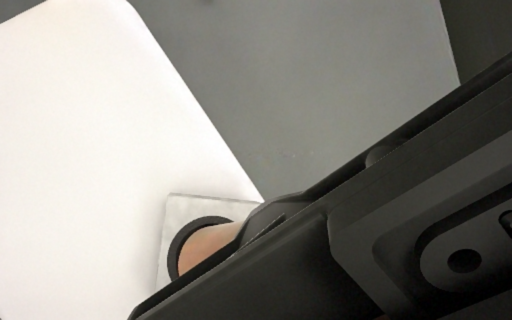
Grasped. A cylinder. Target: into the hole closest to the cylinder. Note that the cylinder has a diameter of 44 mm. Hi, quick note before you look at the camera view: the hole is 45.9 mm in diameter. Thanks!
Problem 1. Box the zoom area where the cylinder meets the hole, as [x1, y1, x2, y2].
[120, 170, 270, 320]
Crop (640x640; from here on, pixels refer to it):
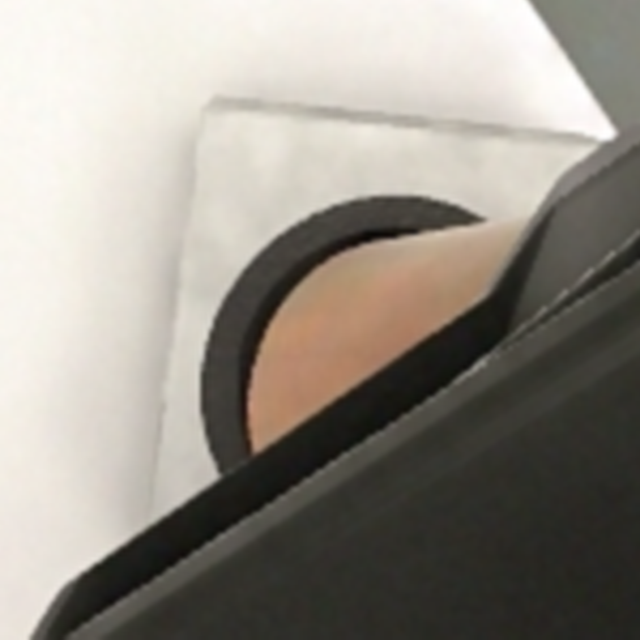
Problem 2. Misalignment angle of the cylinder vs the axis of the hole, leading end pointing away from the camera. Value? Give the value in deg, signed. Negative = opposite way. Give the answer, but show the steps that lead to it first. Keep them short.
Leading end at [395, 394]
10 mm back along its center line: [425, 396]
If it were straight, that would be at [401, 414]
The difference has a component of 7.8 px closer to the camera
At about 7.17 px/mm, that's 7.8 / 7.17 = 1.1 mm
Its rear end leans asin(1.1 / 10) = 6° that way, so its leading end points farther from the camera
=> +6
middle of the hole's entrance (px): [389, 378]
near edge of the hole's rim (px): [349, 234]
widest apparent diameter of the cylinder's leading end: 321 px
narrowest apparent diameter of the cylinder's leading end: 276 px
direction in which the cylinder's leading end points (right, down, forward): [-0.53, 0.25, 0.81]
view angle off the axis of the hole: 16 degrees
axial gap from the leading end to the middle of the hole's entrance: 10.5 mm
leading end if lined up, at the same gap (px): [394, 397]
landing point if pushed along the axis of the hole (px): [390, 374]
